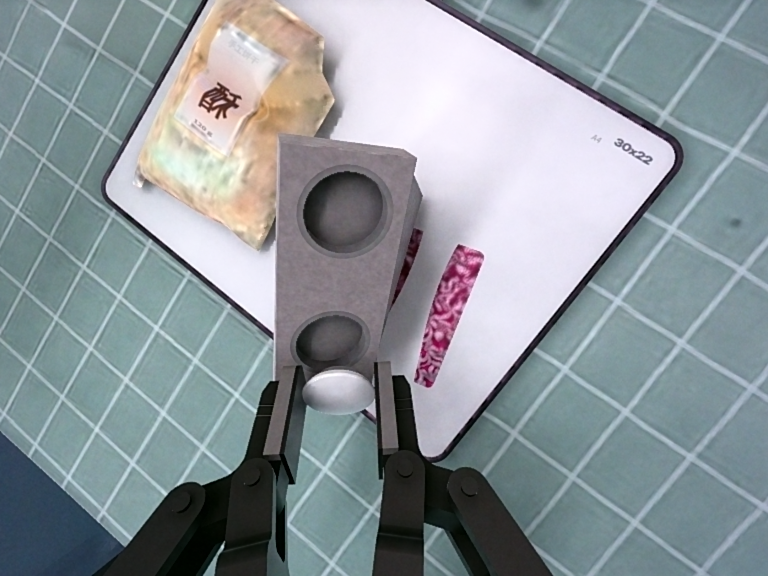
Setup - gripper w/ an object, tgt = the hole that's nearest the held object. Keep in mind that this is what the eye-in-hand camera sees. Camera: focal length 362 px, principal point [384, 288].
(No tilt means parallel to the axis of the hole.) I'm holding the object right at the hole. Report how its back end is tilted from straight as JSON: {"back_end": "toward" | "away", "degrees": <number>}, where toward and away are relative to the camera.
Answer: {"back_end": "away", "degrees": 8}
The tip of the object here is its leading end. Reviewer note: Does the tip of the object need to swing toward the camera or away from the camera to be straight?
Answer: The tip needs to swing 8° away from the camera.
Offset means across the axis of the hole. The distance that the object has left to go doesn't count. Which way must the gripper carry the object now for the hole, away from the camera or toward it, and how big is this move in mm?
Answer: Toward the camera, 9 mm.
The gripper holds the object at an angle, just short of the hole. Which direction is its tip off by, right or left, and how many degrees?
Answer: Right, 13 degrees
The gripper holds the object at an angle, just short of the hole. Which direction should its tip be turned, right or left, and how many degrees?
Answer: Left, 13 degrees
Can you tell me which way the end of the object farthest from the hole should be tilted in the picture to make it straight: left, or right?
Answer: Right
